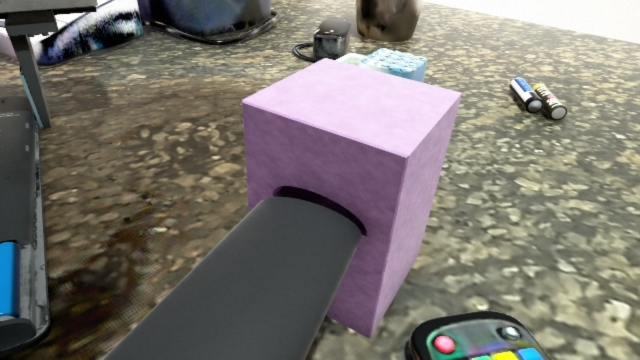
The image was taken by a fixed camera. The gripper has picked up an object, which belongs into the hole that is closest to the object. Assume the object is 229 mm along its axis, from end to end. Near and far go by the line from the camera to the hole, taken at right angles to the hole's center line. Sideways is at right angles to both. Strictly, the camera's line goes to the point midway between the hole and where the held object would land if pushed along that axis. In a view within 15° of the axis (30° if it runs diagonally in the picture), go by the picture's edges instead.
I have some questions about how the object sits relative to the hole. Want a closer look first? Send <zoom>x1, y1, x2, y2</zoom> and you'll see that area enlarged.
<zoom>60, 0, 420, 360</zoom>
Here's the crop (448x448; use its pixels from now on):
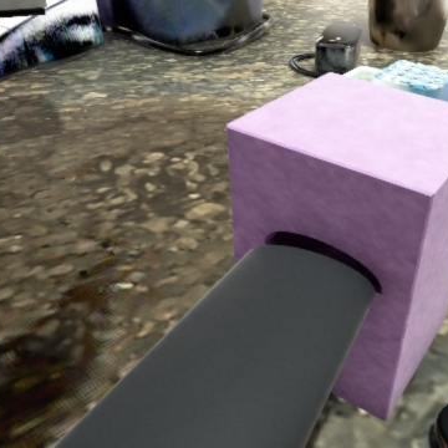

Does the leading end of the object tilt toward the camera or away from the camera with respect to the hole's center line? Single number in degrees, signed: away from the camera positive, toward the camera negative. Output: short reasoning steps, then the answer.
If it were straight, the object would be seen about 48° from end-on
It's seen about 36° from end-on
Its rear end leans 48 - 36 = 12° toward the camera, so its leading end points away from the camera
=> 12
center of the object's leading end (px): (310, 263)
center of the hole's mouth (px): (320, 254)
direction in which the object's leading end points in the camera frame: [0.34, -0.41, 0.85]
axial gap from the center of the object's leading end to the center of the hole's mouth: 5.6 mm
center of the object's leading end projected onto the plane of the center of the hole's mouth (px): (321, 253)
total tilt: 13°
